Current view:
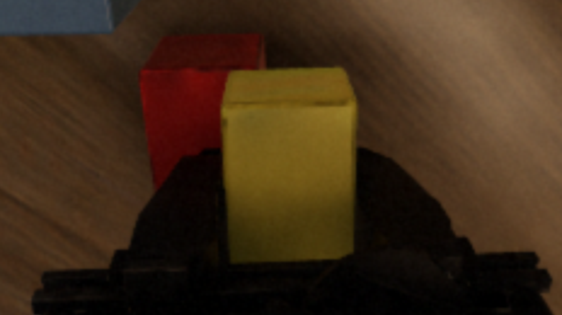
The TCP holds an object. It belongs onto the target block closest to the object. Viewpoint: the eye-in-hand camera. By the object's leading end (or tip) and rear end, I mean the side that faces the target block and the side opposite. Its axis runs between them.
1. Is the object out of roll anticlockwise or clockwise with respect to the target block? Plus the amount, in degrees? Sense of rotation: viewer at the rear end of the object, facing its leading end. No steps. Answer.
Clockwise, 1.0 degrees
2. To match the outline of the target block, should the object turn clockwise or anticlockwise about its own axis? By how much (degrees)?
Anticlockwise, 1.0 degrees
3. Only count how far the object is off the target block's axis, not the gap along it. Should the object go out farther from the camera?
Yes
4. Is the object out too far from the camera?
No
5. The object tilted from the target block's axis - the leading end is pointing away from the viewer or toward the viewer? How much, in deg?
Away, 5.3 degrees
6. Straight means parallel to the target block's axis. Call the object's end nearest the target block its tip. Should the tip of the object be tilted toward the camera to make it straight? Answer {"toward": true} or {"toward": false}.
{"toward": true}
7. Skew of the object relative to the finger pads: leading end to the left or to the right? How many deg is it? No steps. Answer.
Right, 0.2 degrees
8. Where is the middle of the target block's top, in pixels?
(207, 175)
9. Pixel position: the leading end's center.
(287, 179)
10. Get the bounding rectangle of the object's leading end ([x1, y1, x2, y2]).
[225, 66, 345, 280]
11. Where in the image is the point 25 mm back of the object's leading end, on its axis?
(291, 222)
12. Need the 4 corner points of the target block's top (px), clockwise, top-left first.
(135, 68), (258, 65), (269, 267), (163, 269)
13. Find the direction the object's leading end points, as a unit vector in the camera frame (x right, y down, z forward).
[-0.07, -0.39, 0.92]
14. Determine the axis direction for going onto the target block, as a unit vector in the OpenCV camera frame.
[0.00, -0.47, 0.88]
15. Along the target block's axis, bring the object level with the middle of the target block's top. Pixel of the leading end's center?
(287, 171)
